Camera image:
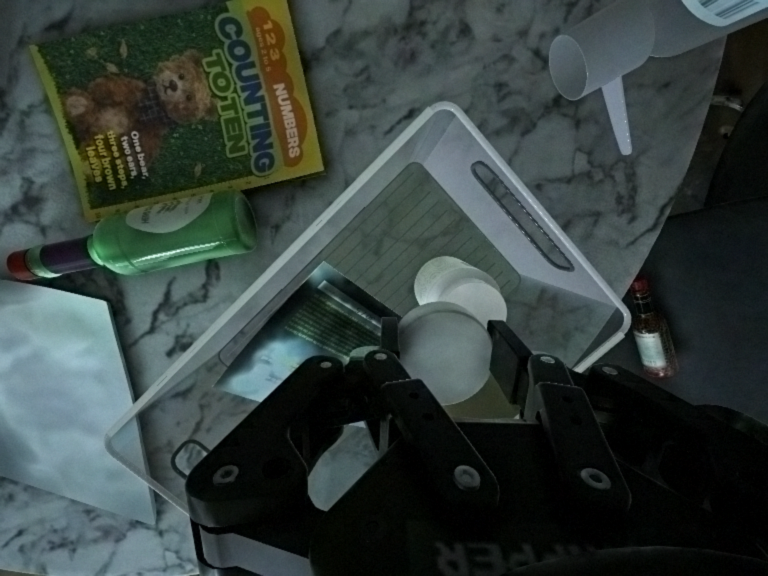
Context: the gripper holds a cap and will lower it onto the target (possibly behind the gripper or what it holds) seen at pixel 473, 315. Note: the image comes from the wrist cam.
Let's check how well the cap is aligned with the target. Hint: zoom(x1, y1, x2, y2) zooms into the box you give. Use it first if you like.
zoom(280, 240, 550, 510)
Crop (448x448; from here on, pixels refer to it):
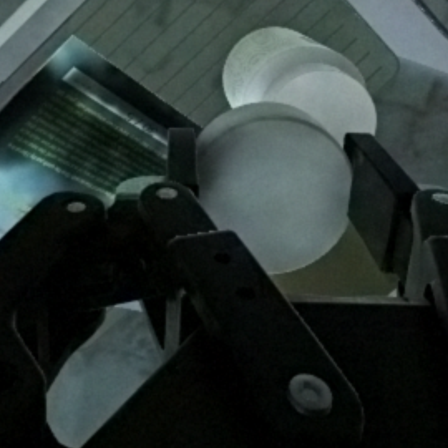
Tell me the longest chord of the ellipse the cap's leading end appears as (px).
157
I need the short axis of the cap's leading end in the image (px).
145
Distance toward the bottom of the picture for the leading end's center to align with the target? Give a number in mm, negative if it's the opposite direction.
-5
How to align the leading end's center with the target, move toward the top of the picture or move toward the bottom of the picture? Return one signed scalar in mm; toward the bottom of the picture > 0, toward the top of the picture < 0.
-5
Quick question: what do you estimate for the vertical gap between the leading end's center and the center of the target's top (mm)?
38
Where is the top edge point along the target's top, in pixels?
(324, 69)
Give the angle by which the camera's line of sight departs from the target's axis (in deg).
22
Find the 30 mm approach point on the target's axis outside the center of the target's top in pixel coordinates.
(347, 151)
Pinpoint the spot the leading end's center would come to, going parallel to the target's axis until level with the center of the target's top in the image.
(243, 139)
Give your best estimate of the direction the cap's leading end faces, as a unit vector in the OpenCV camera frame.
[-0.01, -0.22, 0.98]
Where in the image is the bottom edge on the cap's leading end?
(259, 248)
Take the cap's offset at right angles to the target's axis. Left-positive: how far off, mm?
28 mm
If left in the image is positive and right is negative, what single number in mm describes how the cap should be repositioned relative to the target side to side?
-28 mm
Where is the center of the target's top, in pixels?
(321, 124)
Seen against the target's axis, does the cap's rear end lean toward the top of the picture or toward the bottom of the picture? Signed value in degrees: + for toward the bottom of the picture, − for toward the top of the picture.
1
